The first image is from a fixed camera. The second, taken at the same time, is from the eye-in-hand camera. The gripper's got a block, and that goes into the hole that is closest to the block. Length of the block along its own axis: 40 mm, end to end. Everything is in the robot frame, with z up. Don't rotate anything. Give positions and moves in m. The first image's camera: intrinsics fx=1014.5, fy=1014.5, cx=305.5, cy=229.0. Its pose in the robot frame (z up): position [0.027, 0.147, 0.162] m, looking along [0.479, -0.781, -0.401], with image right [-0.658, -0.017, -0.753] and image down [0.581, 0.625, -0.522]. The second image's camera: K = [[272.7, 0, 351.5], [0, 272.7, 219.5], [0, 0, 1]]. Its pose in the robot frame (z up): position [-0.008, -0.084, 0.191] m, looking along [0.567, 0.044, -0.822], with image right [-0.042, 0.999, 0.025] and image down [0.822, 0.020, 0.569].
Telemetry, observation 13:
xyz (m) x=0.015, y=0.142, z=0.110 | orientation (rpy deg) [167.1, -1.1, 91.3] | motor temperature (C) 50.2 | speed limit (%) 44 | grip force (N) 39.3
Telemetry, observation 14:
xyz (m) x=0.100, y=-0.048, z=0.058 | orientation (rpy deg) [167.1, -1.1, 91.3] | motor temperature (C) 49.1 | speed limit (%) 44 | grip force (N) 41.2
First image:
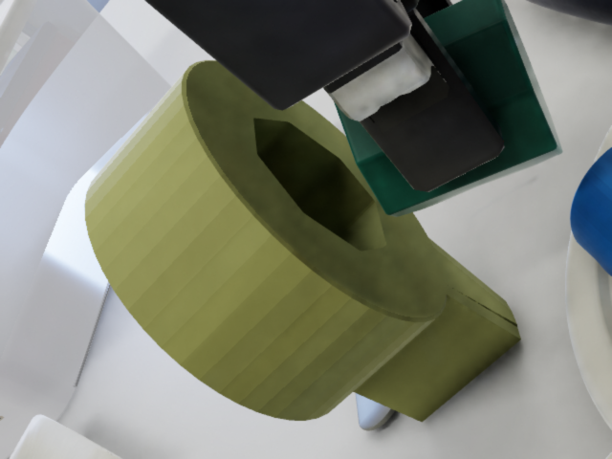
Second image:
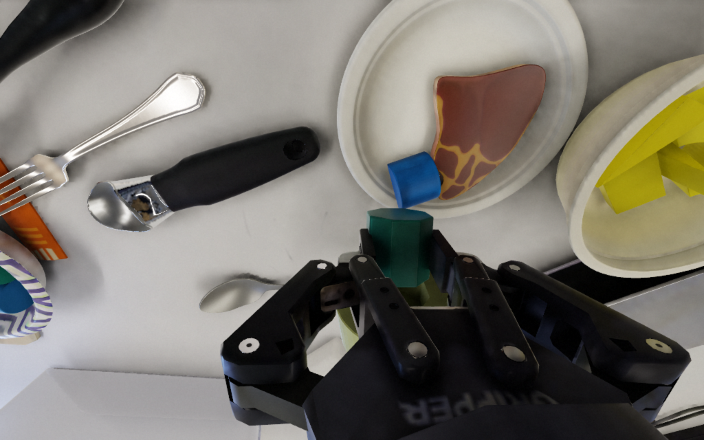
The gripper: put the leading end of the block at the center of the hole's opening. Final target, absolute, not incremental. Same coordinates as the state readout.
x=0.114, y=-0.047, z=0.058
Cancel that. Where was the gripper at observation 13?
x=0.015, y=0.142, z=0.110
